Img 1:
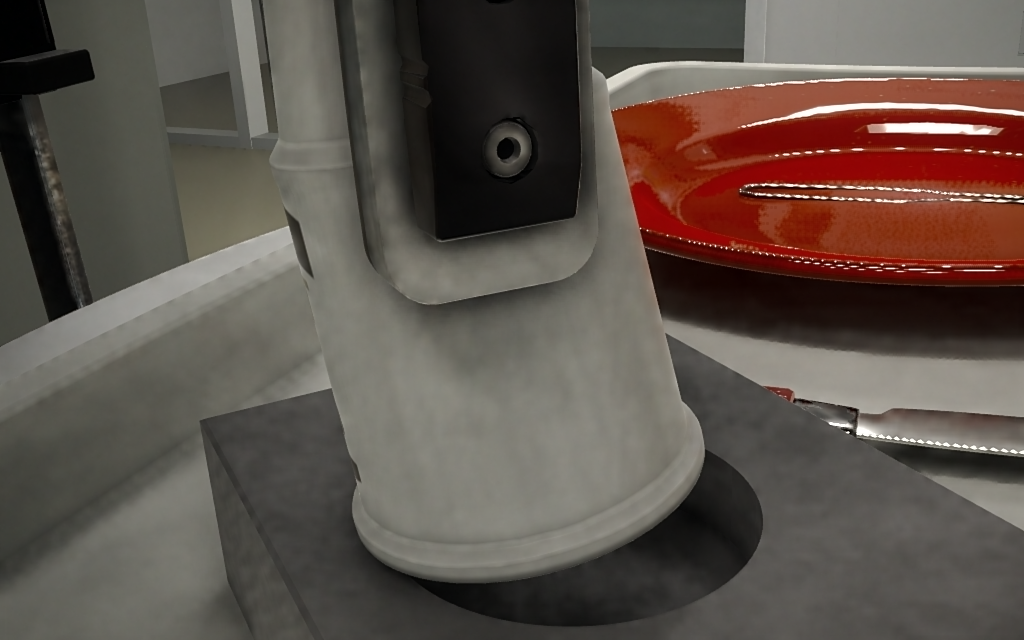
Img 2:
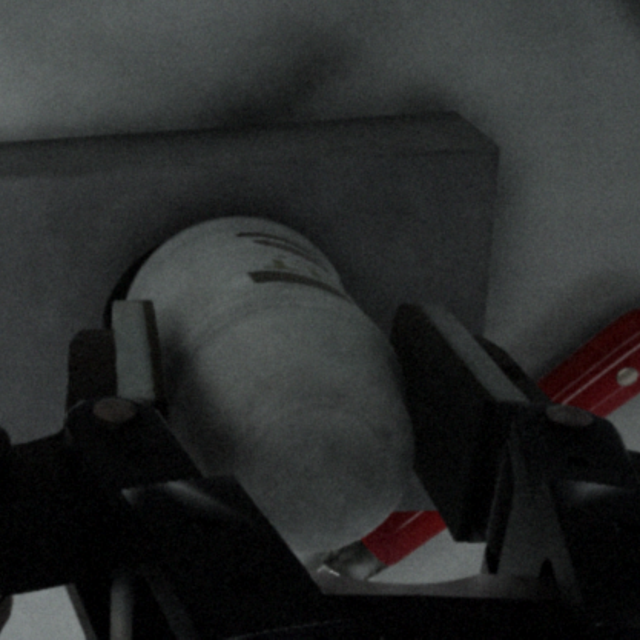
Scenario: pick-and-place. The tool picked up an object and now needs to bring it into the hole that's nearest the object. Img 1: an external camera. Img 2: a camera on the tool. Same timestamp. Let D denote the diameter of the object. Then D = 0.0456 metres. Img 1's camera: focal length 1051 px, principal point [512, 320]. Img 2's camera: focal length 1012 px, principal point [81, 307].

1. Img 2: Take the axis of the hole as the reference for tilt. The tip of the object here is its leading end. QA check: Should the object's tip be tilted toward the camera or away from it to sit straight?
The tip should be tilted 8.2° toward the camera.
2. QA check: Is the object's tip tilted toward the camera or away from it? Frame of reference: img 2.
The tip is tilted 8.2° away from the camera.
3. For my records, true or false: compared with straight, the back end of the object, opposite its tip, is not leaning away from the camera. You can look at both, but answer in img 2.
True
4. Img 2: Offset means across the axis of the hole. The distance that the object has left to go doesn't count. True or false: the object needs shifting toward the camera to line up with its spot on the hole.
False
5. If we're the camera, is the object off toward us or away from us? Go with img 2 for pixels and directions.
toward us
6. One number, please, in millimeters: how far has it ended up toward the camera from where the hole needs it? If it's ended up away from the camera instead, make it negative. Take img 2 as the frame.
+4.0 mm
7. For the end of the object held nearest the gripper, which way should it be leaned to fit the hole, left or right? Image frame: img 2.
left
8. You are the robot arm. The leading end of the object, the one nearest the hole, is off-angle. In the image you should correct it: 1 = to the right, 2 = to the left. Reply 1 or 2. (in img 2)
1
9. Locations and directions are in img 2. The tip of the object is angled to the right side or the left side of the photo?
It is angled to the left side.
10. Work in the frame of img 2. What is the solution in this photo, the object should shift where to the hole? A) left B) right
A
